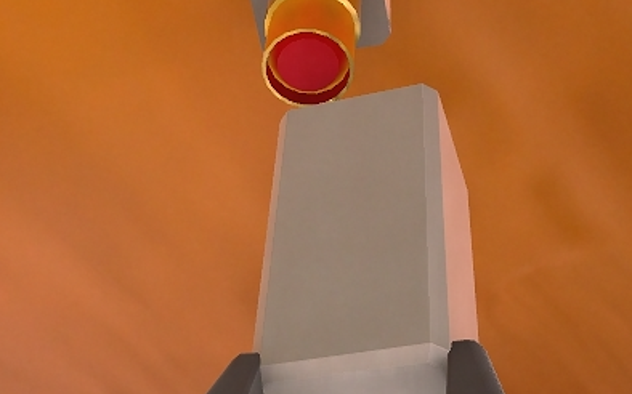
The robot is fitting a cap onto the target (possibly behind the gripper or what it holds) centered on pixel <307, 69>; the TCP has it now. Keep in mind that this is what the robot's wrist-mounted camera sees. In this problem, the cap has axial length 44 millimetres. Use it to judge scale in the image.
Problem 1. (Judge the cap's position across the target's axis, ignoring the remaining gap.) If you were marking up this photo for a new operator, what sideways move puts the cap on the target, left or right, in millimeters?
Left, 10 mm
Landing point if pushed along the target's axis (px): (375, 107)
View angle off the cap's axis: 41°
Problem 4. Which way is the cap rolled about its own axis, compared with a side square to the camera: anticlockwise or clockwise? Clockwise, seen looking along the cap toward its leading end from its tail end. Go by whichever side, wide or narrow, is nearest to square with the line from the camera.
Anticlockwise
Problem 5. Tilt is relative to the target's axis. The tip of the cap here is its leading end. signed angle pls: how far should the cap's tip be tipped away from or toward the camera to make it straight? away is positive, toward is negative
+6°
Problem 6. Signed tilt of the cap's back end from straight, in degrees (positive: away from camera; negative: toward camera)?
+6°
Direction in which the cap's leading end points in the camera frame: [0.10, -0.61, 0.79]
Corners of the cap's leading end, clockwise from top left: (276, 112), (434, 80), (470, 200), (321, 225)
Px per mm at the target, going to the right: 7.0
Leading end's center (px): (375, 157)
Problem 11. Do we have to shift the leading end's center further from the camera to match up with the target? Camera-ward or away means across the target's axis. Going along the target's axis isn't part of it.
No
